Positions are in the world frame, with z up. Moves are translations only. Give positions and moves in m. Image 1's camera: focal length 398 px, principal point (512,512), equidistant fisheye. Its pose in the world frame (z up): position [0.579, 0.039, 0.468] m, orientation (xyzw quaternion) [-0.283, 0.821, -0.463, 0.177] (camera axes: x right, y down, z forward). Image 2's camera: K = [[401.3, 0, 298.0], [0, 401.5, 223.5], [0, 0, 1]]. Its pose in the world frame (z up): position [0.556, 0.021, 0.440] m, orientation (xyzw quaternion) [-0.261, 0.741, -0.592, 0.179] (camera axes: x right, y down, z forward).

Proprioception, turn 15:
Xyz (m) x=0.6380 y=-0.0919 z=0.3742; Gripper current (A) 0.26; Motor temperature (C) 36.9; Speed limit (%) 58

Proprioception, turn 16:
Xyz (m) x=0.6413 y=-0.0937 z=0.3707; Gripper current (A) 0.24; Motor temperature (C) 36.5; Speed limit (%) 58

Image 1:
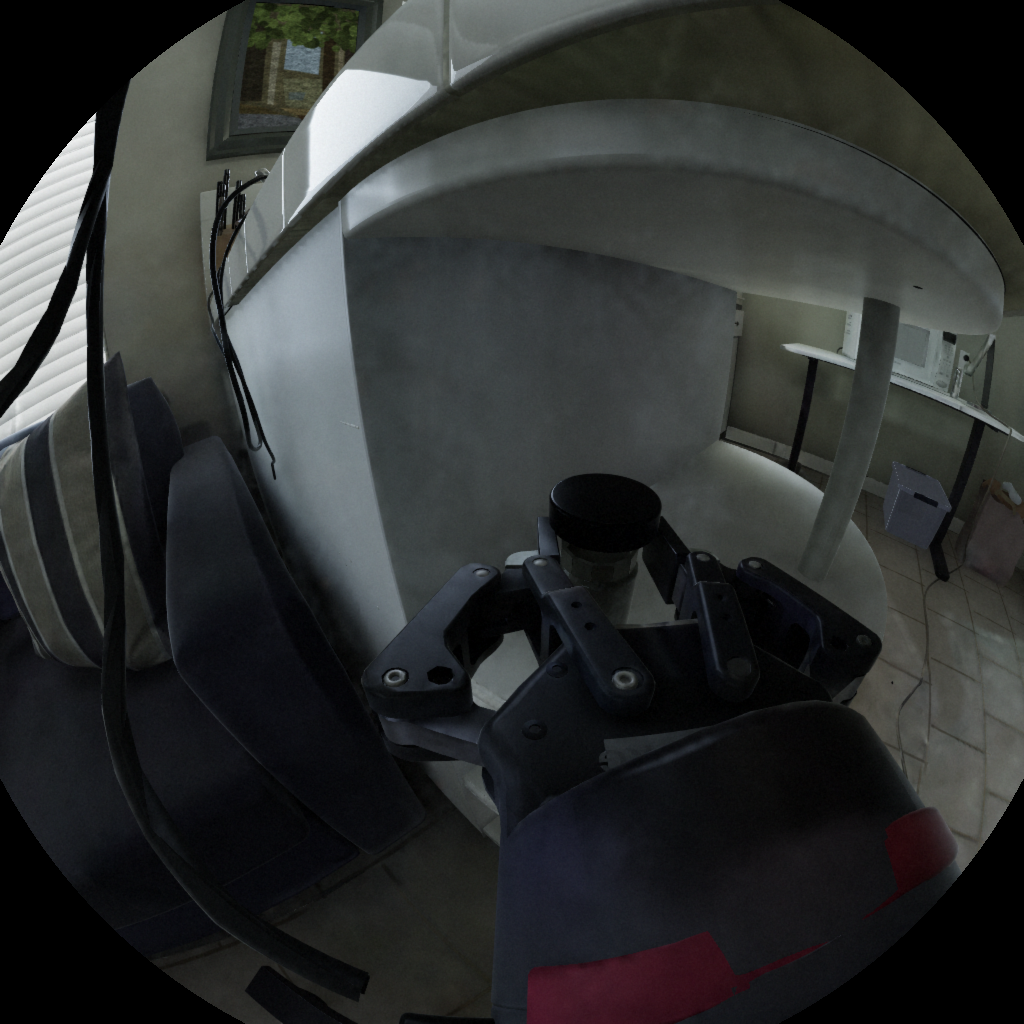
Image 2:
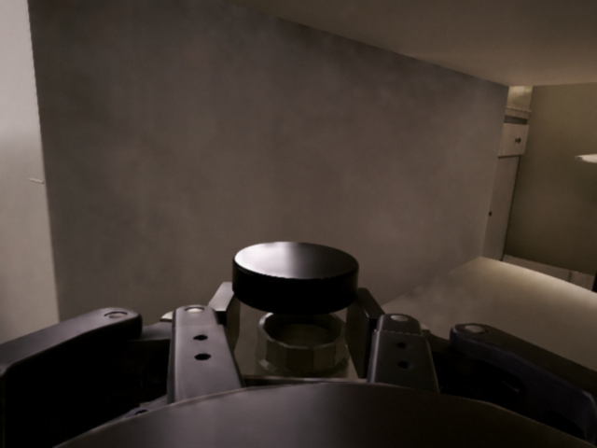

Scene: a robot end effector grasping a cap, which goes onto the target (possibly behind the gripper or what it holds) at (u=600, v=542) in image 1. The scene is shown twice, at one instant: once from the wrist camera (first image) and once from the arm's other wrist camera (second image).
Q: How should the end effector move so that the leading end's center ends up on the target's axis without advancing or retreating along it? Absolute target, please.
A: x=0.6522 y=-0.1161 z=0.3707
